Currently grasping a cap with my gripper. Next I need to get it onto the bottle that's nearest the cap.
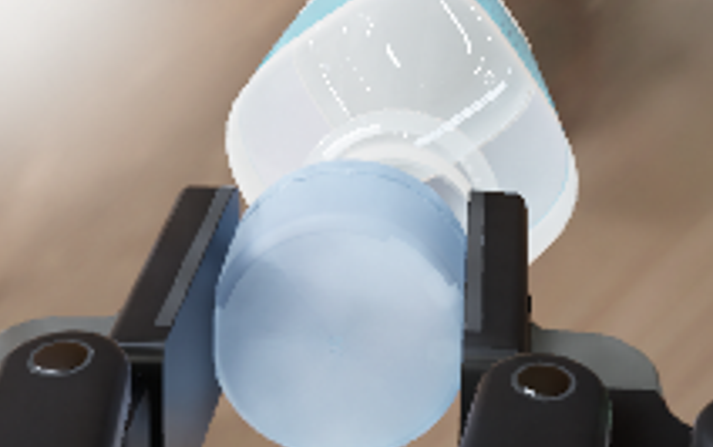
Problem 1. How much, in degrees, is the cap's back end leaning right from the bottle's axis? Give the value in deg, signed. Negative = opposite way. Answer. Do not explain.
0
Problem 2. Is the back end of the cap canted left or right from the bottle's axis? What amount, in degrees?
0°
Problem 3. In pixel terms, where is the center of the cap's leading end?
[351, 273]
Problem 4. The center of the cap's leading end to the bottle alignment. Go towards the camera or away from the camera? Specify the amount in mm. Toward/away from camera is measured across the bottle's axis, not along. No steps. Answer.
away, 2.5 mm
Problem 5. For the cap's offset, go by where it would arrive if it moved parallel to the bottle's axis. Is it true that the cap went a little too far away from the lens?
No
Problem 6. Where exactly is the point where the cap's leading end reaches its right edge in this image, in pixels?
[473, 292]
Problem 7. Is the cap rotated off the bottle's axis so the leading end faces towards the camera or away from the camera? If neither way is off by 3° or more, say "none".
towards
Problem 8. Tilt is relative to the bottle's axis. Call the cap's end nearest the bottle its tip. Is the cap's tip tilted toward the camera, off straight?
Yes.
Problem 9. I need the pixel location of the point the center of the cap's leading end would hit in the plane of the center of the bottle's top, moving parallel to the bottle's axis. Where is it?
[359, 230]
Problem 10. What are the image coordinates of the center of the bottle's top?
[391, 253]
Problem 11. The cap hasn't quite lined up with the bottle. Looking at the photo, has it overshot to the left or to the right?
It has overshot to the left.
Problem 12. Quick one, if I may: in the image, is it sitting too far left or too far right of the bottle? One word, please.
left
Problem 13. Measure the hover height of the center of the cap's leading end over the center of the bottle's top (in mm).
16.9 mm
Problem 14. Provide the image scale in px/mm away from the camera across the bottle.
7.2
